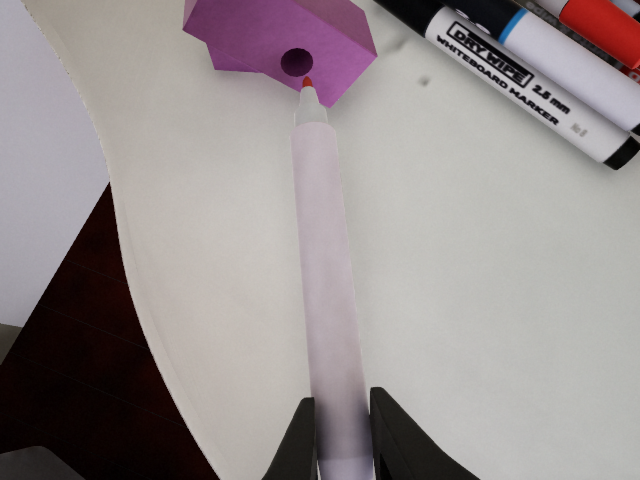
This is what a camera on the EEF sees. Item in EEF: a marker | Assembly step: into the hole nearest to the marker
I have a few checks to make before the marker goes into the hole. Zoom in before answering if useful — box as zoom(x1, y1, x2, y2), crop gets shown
zoom(210, 10, 390, 190)
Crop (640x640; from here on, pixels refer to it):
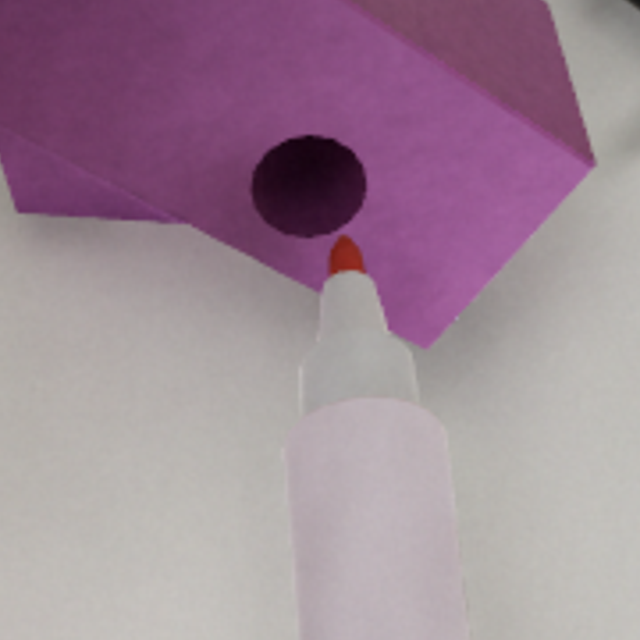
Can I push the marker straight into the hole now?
Not yet. Swing the marker's tail end 2.3° right and 11.3° toward the camera, pivoting on its leading end. Move the marker 2.7 mm left and 3.9 mm away from the camera. Then guide it straight in.
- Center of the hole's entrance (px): [309, 188]
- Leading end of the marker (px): [343, 238]
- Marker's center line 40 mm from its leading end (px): [380, 606]
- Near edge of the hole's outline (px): [300, 135]
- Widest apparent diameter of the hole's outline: 117 px
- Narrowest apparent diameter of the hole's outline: 101 px
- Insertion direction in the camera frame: [-0.12, -0.84, 0.52]
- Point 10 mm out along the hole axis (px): [317, 251]
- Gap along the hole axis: 13.7 mm
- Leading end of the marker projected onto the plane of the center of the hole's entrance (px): [330, 150]
